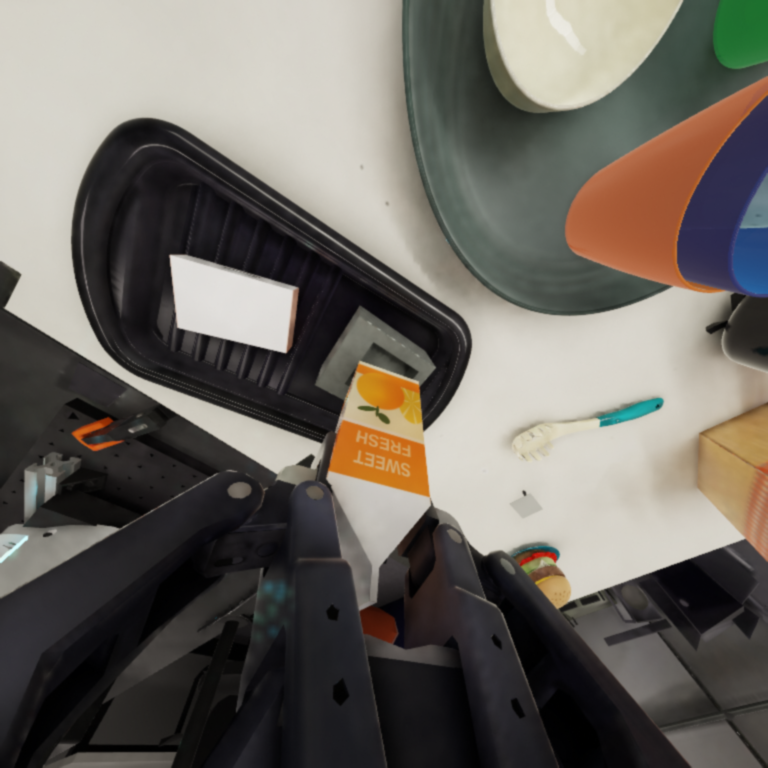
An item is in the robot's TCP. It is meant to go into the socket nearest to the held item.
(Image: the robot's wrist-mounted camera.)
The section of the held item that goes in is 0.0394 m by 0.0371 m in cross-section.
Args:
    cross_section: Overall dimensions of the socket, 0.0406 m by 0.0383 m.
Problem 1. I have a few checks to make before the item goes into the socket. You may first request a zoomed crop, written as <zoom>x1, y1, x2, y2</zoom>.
<zoom>220, 320, 560, 660</zoom>
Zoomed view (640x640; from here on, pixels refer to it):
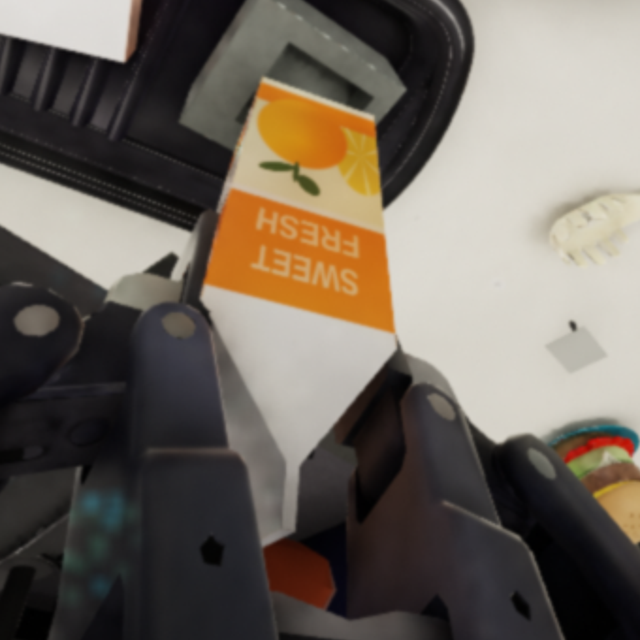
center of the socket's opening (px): (304, 108)
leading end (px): (300, 136)
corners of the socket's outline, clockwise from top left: (289, 41), (374, 97), (317, 166), (233, 120)
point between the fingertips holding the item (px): (273, 266)
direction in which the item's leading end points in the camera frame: [0.07, -0.61, 0.79]
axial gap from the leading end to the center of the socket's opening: 20.2 mm
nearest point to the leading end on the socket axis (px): (308, 135)
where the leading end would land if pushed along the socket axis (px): (297, 109)
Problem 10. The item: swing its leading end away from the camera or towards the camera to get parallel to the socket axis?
away
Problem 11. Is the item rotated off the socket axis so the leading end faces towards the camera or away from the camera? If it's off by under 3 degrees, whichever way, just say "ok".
towards
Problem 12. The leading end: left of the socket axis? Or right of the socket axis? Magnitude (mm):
2.8 mm left
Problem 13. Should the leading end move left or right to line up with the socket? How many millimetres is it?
2.8 mm right
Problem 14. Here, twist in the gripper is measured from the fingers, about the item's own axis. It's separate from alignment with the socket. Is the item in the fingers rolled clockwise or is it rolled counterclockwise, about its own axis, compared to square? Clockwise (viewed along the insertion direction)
counterclockwise
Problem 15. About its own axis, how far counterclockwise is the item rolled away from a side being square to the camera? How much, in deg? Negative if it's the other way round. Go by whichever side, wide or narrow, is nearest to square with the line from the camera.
-15
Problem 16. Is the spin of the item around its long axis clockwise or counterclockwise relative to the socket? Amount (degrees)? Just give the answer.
15 degrees counterclockwise
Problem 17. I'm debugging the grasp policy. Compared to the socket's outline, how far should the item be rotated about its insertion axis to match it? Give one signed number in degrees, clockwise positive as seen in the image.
15°
